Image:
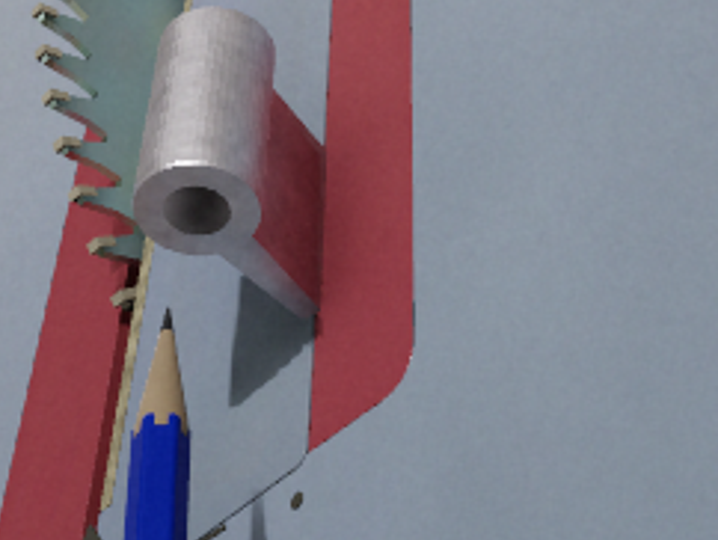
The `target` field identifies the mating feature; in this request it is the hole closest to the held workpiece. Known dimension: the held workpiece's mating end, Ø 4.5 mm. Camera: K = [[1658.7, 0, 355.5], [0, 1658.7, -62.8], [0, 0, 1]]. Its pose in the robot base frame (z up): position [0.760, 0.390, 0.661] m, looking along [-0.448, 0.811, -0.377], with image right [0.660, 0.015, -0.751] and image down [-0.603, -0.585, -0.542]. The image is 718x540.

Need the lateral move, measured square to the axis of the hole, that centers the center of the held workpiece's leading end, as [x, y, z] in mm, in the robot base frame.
[1.1, 0.0, -1.6]
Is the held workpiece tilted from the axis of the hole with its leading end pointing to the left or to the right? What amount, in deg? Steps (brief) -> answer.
Leading end at [168, 308]
30 mm back along its center line: [157, 505]
If it were straight, that would be at [138, 521]
The difference has a component of 16.4 px to the right
At about 9.32 px/mm, that's 16.4 / 9.32 = 1.8 mm
Its back end leans asin(1.8 / 30) = 3° that way, so its leading end points to the left
=> left, 3 degrees
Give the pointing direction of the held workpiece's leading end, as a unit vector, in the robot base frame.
[-0.11, 0.99, 0.00]
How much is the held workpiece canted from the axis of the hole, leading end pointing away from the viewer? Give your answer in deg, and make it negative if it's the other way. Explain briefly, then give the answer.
If it were straight, the held workpiece would be seen about 49° from end-on
It's seen about 43° from end-on
Its back end leans 49 - 43 = 6° toward the viewer, so its leading end points away from the viewer
=> 6
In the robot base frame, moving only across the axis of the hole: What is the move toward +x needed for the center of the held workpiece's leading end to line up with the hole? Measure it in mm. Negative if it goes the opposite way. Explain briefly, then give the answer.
Move to the right ≈ 1.9 mm, along [0.54, 0.00, -0.84]
Move away from the viewer ≈ -0.1 mm, along [-0.84, 0.00, -0.54]
x: 1.9 × 0.54 + -0.1 × -0.84 = 1.1 mm
=> 1.1
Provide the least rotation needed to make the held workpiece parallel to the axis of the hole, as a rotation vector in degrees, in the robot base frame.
[0, 0, -6]
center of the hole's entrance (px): [196, 211]
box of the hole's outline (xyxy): [162, 186, 230, 235]
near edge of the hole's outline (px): [200, 186]
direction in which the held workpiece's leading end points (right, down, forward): [-0.06, -0.51, 0.86]
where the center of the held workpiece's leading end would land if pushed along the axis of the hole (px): [182, 209]
